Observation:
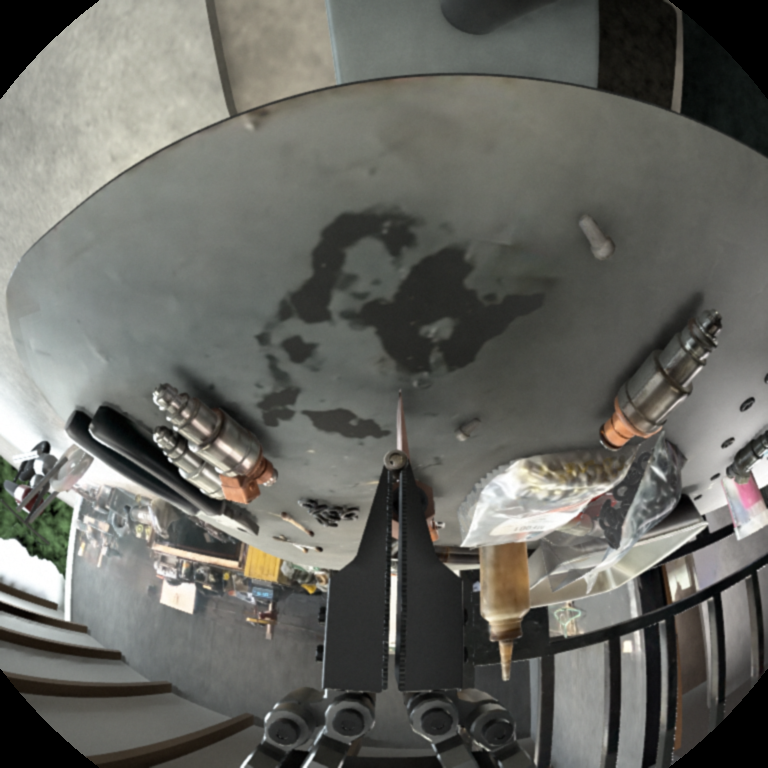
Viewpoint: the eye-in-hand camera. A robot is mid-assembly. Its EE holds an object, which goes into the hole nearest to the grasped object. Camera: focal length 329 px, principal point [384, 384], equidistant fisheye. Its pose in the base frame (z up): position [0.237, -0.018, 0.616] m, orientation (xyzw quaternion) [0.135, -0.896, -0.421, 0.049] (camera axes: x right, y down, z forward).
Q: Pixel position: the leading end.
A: [400, 475]
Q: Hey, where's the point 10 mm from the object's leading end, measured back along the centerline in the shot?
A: [397, 465]
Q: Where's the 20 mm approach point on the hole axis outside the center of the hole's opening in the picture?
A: [417, 473]
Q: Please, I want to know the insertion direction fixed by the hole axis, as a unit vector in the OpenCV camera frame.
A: [-0.04, 0.64, 0.77]
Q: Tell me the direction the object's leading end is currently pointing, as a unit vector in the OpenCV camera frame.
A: [0.12, 0.53, 0.84]
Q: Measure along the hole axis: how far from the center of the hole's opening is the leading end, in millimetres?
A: 1.2 mm
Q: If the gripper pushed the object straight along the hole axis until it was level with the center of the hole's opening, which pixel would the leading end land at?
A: [399, 477]
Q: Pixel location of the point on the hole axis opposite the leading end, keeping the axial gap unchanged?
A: [409, 500]
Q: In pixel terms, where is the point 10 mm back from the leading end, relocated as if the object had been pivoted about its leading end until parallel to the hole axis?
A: [403, 460]
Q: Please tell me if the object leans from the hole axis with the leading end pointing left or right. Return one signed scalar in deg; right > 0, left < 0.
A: +7
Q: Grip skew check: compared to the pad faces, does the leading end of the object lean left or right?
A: right
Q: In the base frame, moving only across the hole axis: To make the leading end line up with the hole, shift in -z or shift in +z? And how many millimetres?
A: 7.9 mm +z
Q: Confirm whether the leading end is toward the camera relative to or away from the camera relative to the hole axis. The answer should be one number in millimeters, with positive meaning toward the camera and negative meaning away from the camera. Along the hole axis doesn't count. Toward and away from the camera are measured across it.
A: -7.0
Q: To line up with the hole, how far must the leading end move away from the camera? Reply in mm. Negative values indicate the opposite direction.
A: -7.0
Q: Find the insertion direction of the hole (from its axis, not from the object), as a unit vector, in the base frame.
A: [-0.25, 0.97, 0.00]
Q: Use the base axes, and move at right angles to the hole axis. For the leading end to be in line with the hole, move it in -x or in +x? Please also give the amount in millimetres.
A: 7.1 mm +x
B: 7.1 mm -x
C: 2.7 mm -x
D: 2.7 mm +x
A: C
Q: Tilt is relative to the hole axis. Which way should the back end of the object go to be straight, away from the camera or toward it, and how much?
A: Away from the camera, 10 degrees.
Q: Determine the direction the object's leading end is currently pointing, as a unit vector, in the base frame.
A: [-0.39, 0.91, -0.13]
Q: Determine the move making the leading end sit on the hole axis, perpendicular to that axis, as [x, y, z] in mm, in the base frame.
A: [-2.7, -0.7, 7.9]
